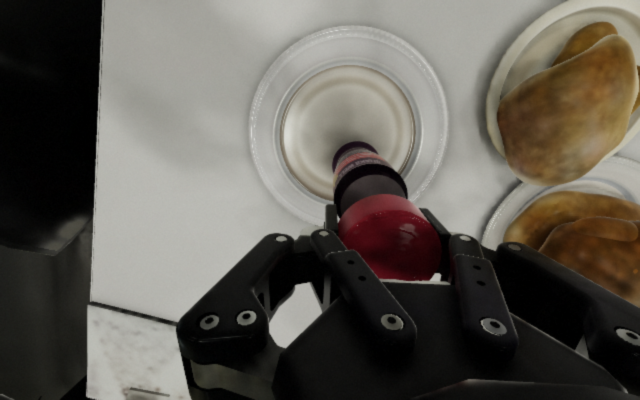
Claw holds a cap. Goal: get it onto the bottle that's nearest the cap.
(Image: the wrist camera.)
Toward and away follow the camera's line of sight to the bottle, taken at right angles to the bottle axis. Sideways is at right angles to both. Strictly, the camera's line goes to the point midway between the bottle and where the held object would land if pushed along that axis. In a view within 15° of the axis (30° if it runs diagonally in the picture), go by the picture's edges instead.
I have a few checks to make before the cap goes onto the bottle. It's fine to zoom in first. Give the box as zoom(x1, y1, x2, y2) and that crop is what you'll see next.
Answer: zoom(320, 170, 460, 310)
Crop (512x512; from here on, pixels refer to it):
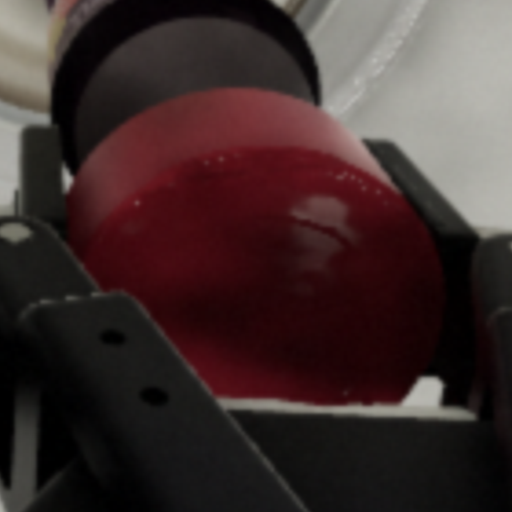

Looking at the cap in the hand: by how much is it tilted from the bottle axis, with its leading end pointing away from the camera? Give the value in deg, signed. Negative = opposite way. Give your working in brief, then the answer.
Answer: If it were straight, the cap would be seen about 31° from end-on
It's seen about 31° from end-on
Its tail end leans 31 - 31 = 0°
Answer: 0

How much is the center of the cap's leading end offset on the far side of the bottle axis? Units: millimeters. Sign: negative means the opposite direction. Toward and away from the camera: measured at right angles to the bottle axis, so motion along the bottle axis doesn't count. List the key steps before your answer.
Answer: Leading end at (221, 242), bottle at (194, 132)
Gap along the axis ≈ 30.5 mm
Pushed straight on, it lands at (189, 158)
Its miss has a component of 22.4 px further from the camera
Scale that way ≈ 5.13 px/mm
Offset = 22.4 / 5.13 = 4.4 mm
Answer: 4.4
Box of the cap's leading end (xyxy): [56, 87, 390, 380]
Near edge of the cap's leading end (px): (164, 100)
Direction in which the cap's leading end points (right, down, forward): [0.02, -0.37, 0.93]
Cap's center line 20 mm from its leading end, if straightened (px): (250, 318)
